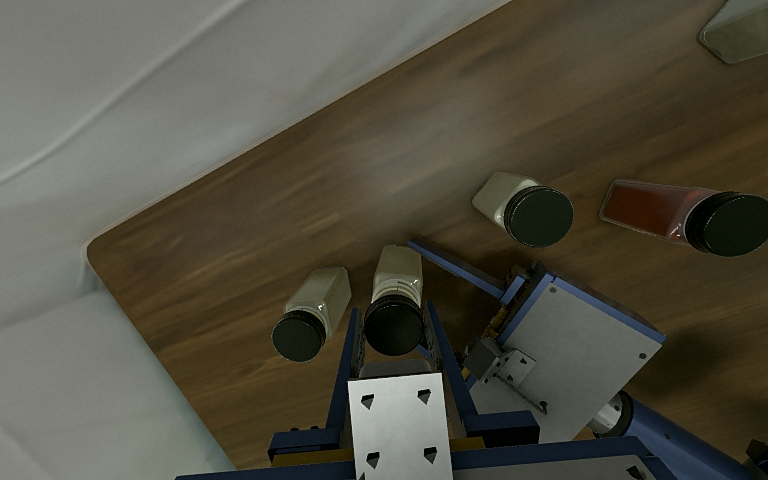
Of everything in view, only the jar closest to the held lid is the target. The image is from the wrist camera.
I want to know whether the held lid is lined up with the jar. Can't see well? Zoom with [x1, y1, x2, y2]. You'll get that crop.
[320, 240, 440, 360]
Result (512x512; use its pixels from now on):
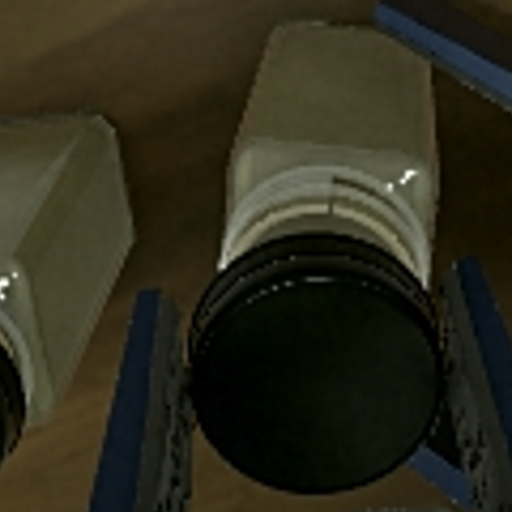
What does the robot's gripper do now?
Tilt the held lid's tail end 7° left, pivoting on its leading end. Then guide it straight on.
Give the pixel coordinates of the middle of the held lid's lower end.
[314, 345]
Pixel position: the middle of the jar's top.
[320, 294]
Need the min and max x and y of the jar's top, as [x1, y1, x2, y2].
[222, 203, 421, 382]
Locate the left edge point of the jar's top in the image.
[220, 281]
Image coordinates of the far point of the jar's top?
[310, 382]
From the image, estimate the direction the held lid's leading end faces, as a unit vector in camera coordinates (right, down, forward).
[-0.02, -0.27, 0.96]
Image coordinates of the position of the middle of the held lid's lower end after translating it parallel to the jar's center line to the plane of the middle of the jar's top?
[320, 291]
